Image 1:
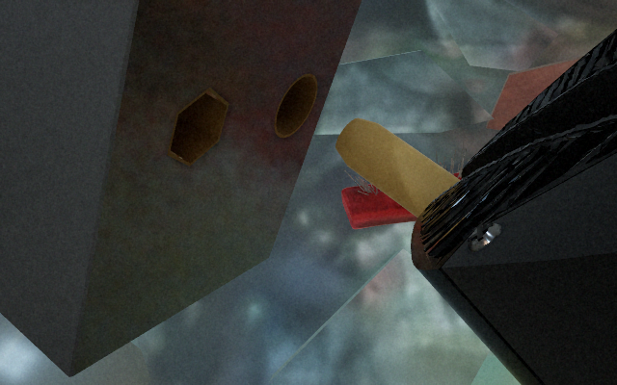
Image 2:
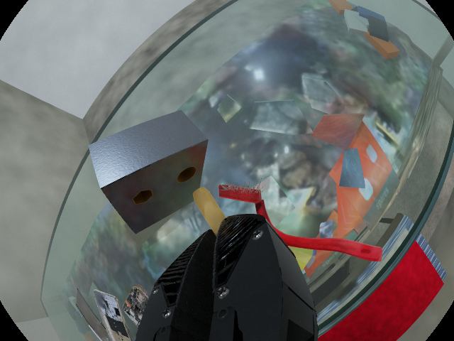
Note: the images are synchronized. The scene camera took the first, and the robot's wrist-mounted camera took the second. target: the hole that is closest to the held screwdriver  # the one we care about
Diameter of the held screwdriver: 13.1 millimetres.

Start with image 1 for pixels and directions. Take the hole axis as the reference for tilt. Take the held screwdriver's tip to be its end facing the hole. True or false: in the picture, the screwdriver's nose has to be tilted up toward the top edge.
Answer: False

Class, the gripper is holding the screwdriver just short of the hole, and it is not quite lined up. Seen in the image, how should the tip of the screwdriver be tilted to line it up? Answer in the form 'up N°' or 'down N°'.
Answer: down 6.3°

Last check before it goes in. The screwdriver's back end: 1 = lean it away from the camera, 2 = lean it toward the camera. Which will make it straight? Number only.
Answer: 1

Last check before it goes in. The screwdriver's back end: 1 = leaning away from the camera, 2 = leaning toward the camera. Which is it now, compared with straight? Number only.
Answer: 2

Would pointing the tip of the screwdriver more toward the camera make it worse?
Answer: No
